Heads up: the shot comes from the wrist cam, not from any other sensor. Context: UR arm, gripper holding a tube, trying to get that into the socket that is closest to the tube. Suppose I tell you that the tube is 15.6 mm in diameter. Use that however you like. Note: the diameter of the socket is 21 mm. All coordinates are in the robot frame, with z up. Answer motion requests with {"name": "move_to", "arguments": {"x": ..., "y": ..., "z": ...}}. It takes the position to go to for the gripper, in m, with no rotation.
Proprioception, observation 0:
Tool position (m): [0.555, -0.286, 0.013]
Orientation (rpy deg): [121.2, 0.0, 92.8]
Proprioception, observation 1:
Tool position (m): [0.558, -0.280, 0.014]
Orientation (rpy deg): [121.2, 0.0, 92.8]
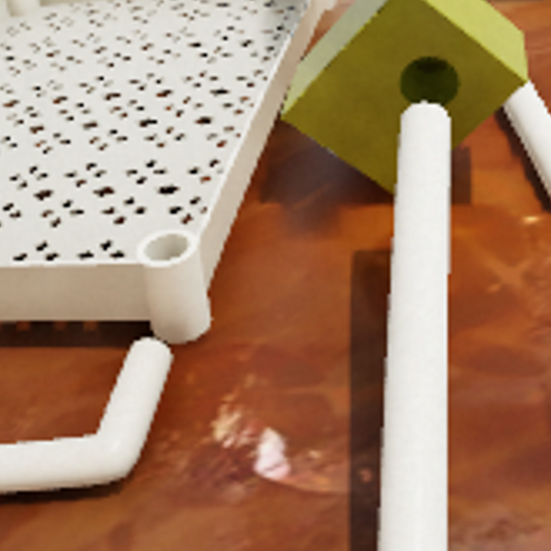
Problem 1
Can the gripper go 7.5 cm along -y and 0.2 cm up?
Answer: {"name": "move_to", "arguments": {"x": 0.558, "y": -0.355, "z": 0.016}}
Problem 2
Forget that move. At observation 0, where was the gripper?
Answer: [0.555, -0.286, 0.013]
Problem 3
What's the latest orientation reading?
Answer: [121.2, 0.0, 92.8]
